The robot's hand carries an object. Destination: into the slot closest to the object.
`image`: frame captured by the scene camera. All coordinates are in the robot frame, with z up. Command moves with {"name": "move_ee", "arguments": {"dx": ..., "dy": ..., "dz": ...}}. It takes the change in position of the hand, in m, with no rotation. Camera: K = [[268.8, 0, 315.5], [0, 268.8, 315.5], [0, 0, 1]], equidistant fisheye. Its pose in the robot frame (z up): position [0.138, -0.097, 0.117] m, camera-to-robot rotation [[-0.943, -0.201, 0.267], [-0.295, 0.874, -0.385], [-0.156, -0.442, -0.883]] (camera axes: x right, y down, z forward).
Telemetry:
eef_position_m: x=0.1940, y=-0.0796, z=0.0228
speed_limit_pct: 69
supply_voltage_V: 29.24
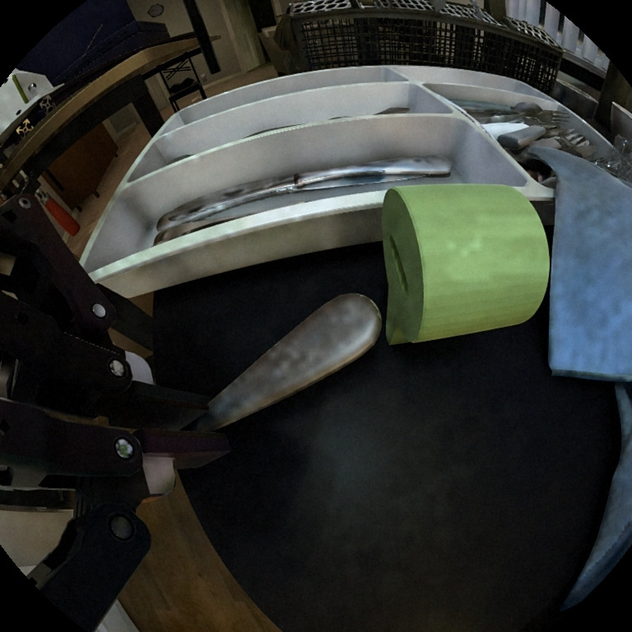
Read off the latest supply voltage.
29.24 V
